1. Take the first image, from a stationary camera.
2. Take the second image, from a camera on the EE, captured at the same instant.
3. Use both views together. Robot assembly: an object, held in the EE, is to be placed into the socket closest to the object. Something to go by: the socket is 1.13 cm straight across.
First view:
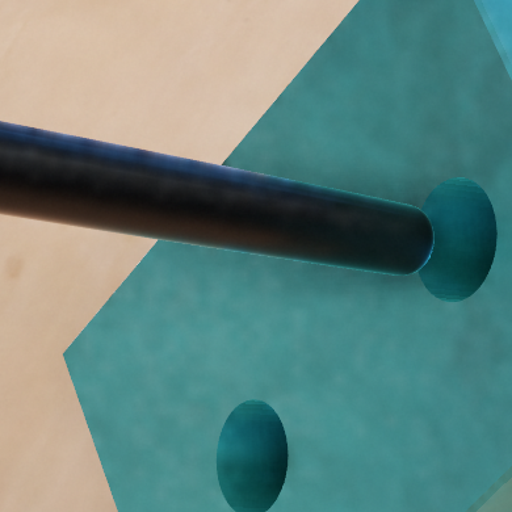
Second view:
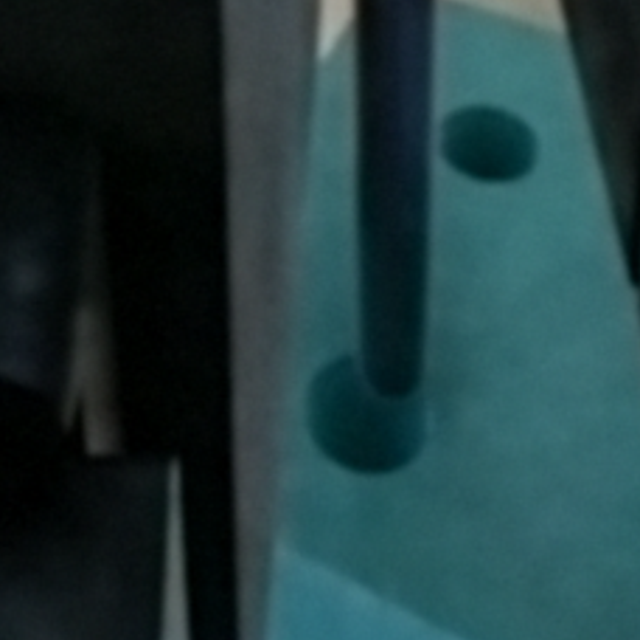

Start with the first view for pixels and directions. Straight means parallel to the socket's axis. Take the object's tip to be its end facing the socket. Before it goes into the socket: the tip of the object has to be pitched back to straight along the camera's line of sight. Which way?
Toward the lens
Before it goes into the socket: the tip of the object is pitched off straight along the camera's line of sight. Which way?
Away from the lens
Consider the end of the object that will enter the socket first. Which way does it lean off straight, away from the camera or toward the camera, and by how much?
Away from the camera, 2°
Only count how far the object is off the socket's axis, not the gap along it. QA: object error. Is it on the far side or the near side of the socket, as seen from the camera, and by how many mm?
Far side, 3 mm
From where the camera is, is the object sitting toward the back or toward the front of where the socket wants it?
back
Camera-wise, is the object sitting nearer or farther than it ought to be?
farther
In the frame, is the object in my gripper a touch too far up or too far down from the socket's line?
down
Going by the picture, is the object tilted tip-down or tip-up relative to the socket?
tip-down
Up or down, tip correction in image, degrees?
Up 3°
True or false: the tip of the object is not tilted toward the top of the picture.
True
